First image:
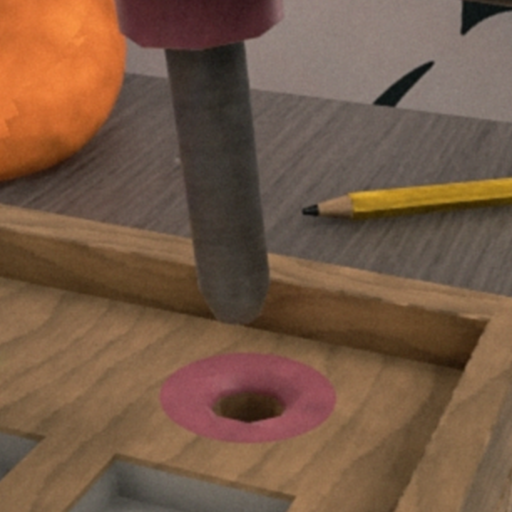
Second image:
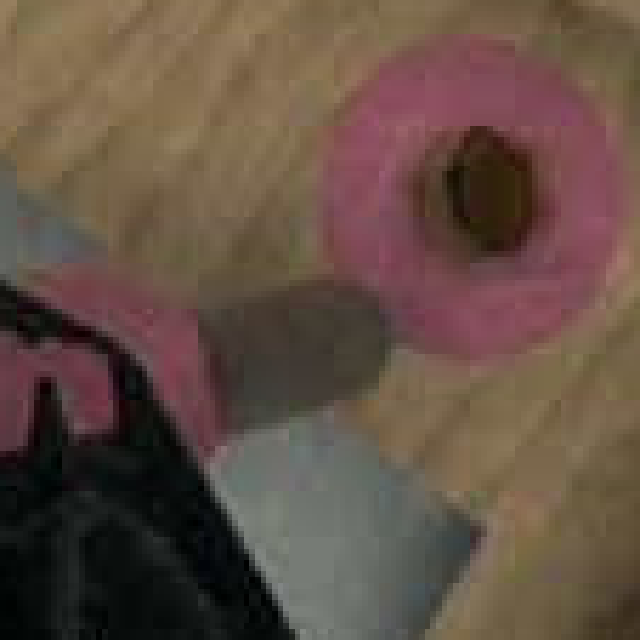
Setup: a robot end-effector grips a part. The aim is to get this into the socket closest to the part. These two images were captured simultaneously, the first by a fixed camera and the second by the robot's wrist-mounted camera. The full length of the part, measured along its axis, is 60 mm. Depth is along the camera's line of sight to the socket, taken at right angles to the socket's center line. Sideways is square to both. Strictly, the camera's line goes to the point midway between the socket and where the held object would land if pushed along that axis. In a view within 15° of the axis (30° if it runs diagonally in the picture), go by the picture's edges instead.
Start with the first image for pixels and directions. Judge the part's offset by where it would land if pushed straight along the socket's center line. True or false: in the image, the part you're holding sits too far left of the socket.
True

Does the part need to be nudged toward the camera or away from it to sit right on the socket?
Away from it

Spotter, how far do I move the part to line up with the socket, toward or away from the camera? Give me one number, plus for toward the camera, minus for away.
-7.3 mm

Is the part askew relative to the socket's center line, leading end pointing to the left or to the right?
Right
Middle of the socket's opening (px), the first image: (248, 395)
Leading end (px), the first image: (238, 315)
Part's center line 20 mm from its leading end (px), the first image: (217, 145)
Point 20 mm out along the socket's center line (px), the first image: (250, 246)
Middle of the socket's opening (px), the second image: (467, 198)
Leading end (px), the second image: (360, 330)
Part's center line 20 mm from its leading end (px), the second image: (203, 374)
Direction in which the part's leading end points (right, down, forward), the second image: [0.41, 0.06, 0.91]
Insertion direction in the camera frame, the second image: [0.30, 0.06, 0.95]
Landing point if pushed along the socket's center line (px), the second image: (432, 301)
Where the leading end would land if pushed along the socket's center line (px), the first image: (237, 426)
